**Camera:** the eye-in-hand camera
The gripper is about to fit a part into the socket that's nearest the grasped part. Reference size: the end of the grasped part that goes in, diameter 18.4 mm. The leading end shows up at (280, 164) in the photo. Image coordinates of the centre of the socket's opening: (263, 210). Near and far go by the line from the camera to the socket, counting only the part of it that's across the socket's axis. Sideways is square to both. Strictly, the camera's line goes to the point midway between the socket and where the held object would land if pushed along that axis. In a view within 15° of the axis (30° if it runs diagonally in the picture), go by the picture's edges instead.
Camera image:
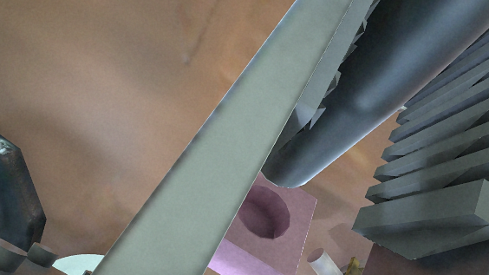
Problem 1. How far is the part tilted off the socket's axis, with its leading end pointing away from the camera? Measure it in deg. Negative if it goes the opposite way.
11.0

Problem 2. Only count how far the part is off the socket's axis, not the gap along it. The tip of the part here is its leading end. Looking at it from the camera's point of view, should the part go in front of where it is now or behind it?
behind

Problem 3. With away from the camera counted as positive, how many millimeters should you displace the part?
11.1 mm
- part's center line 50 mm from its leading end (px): (394, 34)
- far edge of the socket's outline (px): (277, 194)
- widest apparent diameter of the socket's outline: 60 px
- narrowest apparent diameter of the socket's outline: 46 px
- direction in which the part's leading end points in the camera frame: [-0.34, 0.47, 0.81]
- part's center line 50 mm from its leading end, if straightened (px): (403, 15)
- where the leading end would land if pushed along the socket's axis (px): (236, 217)
